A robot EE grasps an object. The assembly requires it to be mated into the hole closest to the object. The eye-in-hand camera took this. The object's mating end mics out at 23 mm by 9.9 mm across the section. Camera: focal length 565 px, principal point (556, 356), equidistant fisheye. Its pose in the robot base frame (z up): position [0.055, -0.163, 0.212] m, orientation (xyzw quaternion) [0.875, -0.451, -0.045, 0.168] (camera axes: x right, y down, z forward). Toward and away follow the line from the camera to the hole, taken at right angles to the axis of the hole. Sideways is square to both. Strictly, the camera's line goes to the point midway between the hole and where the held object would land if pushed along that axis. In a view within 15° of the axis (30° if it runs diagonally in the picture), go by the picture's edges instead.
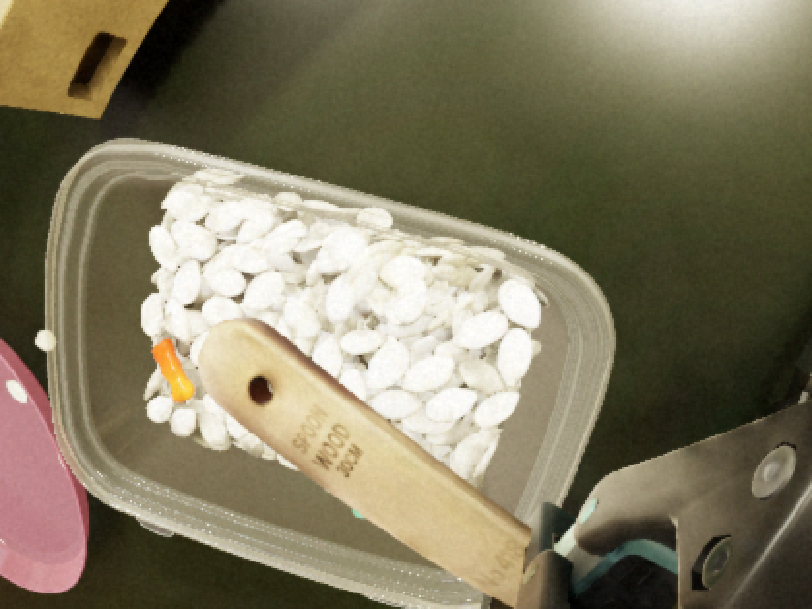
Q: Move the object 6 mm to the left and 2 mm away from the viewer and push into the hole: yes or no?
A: No. That move goes the wrong way. Tilt the object's rear end 15 deg to the left, pivoting on its leading end. Twist it 9 deg anticlockwise, as seen from its rear end. Shift the object 6 mm to the right and 2 mm away from the viewer. Then guide it straight in.
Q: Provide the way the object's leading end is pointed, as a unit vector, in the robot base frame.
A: [-0.01, 0.98, -0.20]
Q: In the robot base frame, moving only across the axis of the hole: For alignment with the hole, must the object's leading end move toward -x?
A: no
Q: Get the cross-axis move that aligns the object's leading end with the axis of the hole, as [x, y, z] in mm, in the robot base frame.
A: [3.6, -2.7, -4.9]
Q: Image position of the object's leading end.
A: (211, 337)
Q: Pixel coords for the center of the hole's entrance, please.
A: (95, 67)
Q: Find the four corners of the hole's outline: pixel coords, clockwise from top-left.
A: (97, 30), (129, 39), (95, 101), (63, 96)
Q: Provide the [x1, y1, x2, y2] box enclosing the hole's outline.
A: [63, 30, 129, 101]
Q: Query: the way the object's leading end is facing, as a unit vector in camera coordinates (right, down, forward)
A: [-0.81, -0.58, -0.06]
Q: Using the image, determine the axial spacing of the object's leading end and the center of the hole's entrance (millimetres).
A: 125 mm
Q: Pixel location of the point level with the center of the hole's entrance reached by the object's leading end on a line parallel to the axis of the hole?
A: (79, 72)
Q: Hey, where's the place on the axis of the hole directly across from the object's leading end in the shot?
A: (233, 326)
